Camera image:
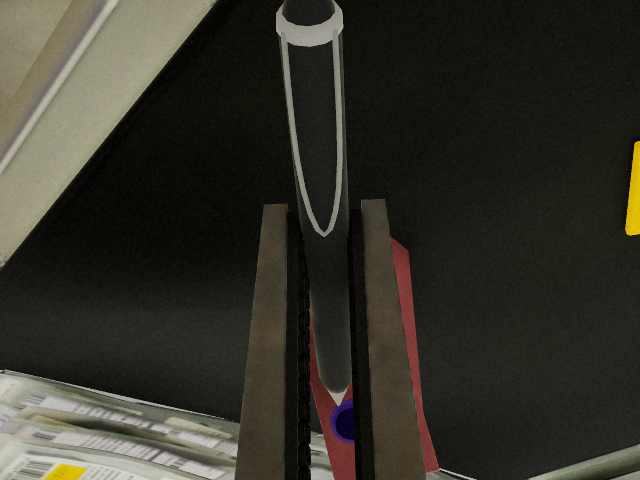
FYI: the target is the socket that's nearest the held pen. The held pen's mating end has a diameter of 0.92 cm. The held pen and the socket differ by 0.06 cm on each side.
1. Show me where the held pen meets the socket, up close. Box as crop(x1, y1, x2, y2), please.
crop(290, 330, 430, 470)
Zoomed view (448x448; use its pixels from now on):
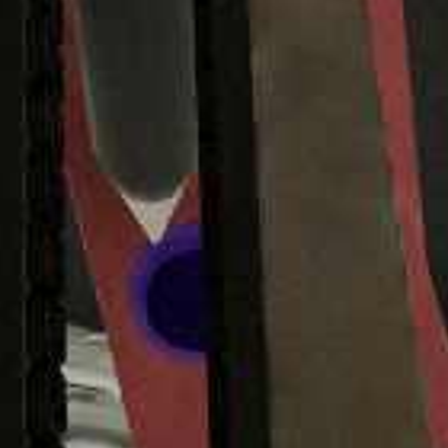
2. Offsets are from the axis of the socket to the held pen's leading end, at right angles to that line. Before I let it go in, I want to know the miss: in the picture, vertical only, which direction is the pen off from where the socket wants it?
Up
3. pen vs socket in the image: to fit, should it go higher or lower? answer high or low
low
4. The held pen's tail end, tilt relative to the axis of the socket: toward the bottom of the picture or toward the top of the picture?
up
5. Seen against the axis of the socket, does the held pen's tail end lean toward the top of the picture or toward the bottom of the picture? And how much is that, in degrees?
20 degrees up
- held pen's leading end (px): (155,239)
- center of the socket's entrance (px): (196,292)
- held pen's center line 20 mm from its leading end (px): (147,135)
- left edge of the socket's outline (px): (138,292)
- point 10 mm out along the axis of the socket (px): (196,286)
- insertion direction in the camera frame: [0.05, 0.29, 0.96]
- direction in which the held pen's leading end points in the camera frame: [0.05, 0.60, 0.80]
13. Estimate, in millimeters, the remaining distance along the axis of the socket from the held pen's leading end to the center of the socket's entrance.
Unclear from nearly end-on: roughly 5 to 27 mm. A side view would help.
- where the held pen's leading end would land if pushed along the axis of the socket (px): (157,244)
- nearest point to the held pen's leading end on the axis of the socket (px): (196,287)
